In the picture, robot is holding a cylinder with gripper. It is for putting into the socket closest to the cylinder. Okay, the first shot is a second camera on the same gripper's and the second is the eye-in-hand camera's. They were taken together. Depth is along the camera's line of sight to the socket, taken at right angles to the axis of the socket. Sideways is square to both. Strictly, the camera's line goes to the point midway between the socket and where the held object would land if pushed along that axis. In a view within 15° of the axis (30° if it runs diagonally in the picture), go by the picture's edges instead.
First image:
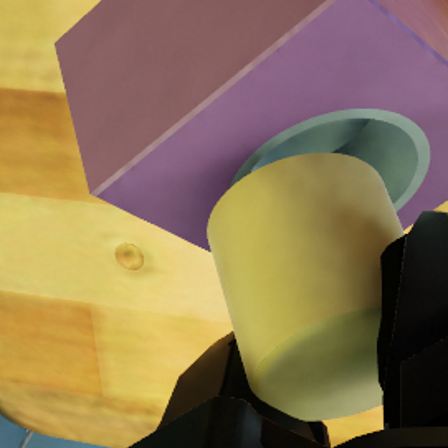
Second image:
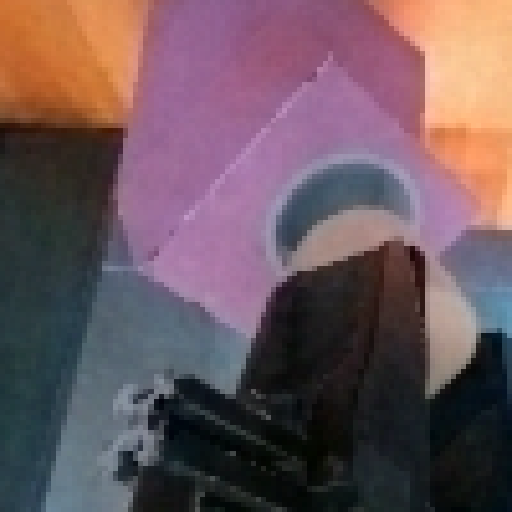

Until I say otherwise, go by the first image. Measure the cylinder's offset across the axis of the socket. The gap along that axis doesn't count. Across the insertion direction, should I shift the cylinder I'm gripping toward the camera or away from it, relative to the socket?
I should shift it away from the camera.
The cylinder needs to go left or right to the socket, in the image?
Right
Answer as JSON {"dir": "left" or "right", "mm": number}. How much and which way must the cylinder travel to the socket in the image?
{"dir": "right", "mm": 6.6}
